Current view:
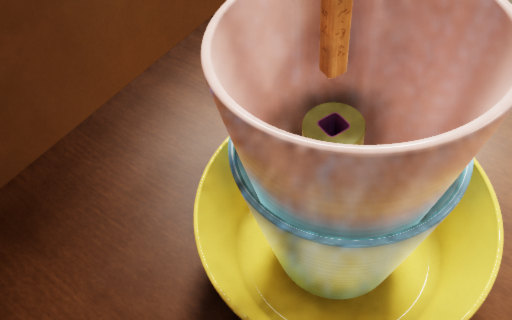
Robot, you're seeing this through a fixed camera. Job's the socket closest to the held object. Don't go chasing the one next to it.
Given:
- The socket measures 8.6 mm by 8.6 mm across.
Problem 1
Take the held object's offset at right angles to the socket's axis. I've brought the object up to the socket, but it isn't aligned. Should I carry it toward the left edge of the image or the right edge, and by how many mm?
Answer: The right edge, 1.3 mm
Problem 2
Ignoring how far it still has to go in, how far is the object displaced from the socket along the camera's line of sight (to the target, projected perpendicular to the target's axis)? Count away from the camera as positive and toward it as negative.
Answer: +4.6 mm
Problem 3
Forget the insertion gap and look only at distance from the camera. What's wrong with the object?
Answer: Too far from the camera.
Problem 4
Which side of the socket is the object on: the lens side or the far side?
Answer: the far side
